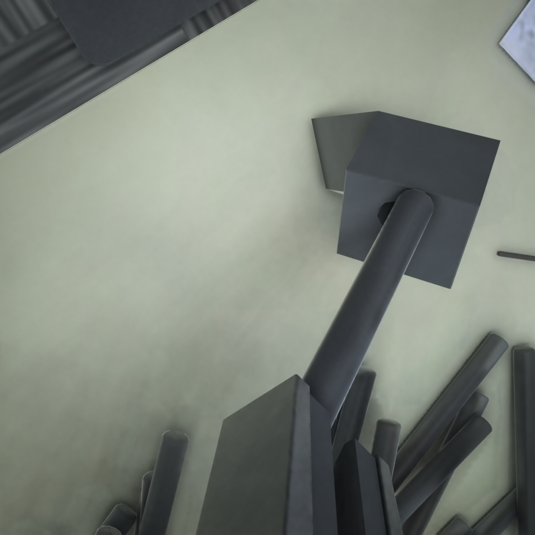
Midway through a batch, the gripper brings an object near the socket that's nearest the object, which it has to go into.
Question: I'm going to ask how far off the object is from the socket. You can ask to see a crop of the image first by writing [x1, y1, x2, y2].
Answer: [340, 130, 500, 290]
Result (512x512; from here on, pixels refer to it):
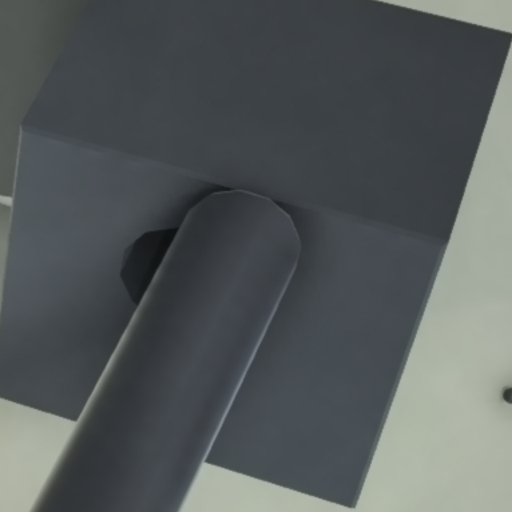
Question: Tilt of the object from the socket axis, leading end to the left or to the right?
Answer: right
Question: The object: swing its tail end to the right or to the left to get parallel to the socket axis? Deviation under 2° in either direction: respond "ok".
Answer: right
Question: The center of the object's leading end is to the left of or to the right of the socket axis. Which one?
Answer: right
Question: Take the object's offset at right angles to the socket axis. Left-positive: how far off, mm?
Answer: -3.4 mm
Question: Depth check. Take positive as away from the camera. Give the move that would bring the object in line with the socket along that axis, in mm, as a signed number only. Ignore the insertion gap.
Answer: +10.7
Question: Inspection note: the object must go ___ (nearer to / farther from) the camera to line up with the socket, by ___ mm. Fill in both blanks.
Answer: Farther from, 10.7 mm
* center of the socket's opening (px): (185, 281)
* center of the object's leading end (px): (247, 228)
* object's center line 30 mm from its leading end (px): (135, 452)
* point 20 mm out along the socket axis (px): (125, 419)
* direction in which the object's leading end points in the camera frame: [0.46, -0.70, 0.55]
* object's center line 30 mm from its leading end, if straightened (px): (155, 451)
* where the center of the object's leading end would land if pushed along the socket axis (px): (251, 217)
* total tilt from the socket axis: 4°
